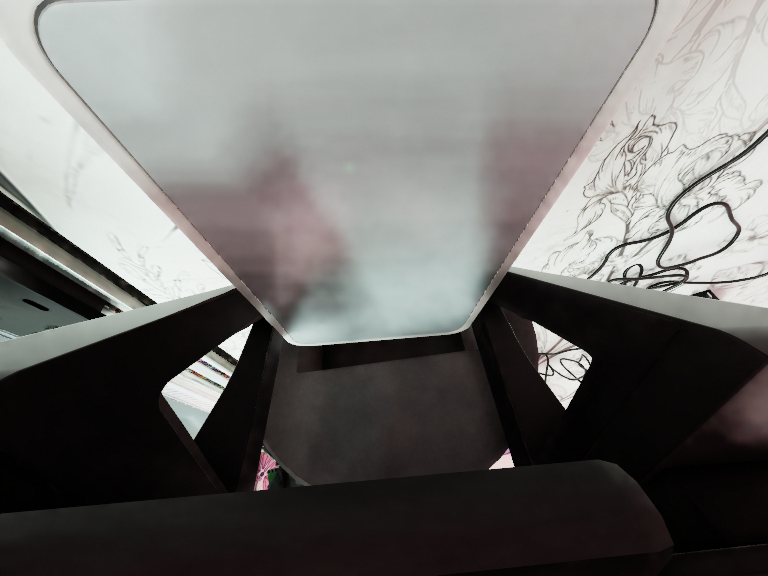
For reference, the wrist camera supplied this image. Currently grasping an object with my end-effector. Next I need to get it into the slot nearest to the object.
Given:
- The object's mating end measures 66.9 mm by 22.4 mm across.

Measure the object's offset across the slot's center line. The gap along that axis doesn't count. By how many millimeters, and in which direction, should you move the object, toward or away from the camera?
3 mm toward the camera
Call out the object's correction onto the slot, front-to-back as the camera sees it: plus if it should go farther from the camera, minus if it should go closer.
-3 mm
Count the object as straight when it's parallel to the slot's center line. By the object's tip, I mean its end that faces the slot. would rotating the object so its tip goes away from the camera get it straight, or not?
no
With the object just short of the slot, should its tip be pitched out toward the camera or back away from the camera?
Out toward the camera
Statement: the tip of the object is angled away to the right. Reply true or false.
false
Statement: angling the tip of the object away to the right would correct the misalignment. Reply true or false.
true
